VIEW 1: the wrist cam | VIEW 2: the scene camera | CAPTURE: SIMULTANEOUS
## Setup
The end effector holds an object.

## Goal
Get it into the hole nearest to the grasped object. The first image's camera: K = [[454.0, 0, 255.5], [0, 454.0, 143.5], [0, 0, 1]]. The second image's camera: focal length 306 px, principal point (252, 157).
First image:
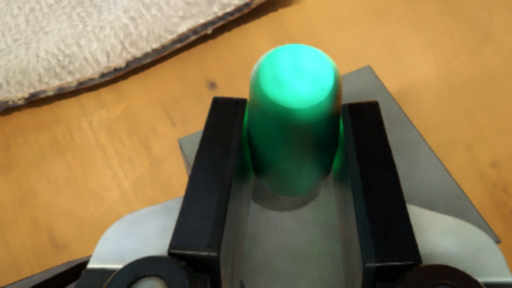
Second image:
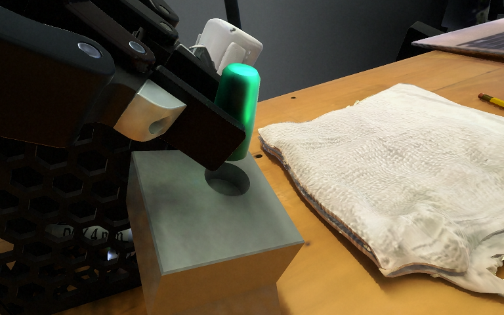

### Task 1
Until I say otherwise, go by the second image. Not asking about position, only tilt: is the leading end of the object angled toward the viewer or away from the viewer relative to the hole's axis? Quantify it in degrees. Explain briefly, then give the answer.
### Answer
If it were straight, the object would be seen about 54° from end-on
It's seen about 55° from end-on
Its tail end leans 55 - 54 = 1° away from the viewer, so its leading end points toward the viewer
Final answer: Toward, 1°
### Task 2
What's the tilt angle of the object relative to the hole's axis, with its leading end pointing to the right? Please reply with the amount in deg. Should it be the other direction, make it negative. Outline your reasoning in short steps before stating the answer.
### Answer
Leading end at (227, 147)
30 mm back along its center line: (241, 81)
If it were straight, that would be at (249, 84)
The difference has a component of 8.6 px to the left
At about 2.77 px/mm, that's 8.6 / 2.77 = 3.1 mm
Its tail end leans asin(3.1 / 30) = 6° that way, so its leading end points to the right
Final answer: 6
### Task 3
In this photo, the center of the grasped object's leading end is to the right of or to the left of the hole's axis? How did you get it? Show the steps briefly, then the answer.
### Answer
Leading end at (227, 147), hole at (227, 178)
Gap along the axis ≈ 17.3 mm
Pushed straight in, it lands at (217, 176)
Its miss has a component of 10.3 px to the left
Scale that way ≈ 2.2 px/mm
Offset = 10.3 / 2.2 = 4.7 mm
Final answer: Left
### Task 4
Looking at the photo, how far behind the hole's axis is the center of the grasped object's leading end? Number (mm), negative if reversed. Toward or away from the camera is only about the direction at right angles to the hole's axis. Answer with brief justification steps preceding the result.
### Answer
The second image: leading end at (227, 147), hole at (227, 178)
The first image: leading end at (291, 157), hole at (282, 171)
Let g be the gap along the axis, d the offset away from the second image's camera, and s the offset to the right in the second image
s ≈ -4.7 mm
In the second image it looks 11.9 mm out along the axis: 0.76 g + 0.65 d + 0.01 s = 11.9
In the first image it looks 1.6 mm across the axis (right is positive): -1.0 d + 0.01 s = 1.6
Solving: g = 17.1 mm, d = -1.6 mm
Final answer: -1.6
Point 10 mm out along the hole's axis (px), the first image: (284, 152)
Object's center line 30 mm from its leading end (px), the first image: (303, 86)
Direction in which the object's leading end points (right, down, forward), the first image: [0.01, 0.40, 0.92]
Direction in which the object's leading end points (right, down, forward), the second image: [-0.22, 0.78, 0.58]
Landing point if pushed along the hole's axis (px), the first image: (286, 189)
